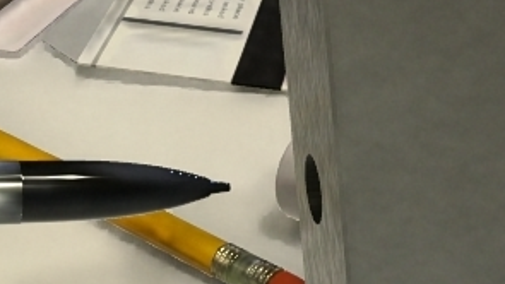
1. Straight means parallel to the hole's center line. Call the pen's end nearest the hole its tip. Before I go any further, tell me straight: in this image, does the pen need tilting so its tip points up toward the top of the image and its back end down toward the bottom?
Yes

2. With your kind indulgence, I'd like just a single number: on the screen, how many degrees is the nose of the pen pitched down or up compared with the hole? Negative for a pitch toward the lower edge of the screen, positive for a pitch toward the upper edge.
-6°

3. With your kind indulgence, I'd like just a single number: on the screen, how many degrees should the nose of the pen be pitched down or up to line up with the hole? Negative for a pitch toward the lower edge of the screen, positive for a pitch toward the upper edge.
+6°

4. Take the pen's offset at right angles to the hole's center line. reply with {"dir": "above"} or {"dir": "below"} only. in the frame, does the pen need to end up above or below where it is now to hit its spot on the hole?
{"dir": "below"}

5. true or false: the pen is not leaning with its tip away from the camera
false

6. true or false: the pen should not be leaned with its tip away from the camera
true
